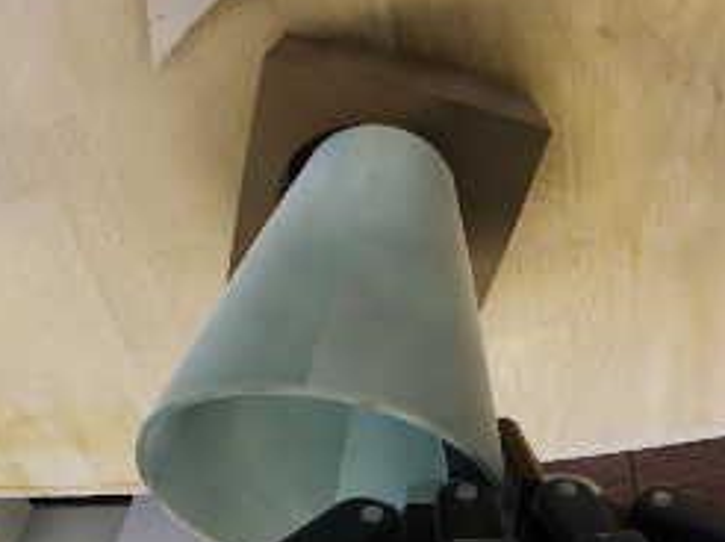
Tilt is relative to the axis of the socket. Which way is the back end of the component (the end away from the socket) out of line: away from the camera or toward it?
Away from the camera
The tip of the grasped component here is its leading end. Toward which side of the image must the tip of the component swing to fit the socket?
Left
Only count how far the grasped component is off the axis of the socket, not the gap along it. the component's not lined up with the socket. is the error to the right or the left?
to the right
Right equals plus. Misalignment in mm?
5.2 mm
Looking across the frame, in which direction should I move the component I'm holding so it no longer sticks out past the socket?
To the left.
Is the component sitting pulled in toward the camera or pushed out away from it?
Pulled in toward the camera, 13.5 mm.
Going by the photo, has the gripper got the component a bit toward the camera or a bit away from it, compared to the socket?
A bit toward the camera, 13.5 mm.
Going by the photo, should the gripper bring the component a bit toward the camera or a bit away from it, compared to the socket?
A bit away from the camera, 13.5 mm.
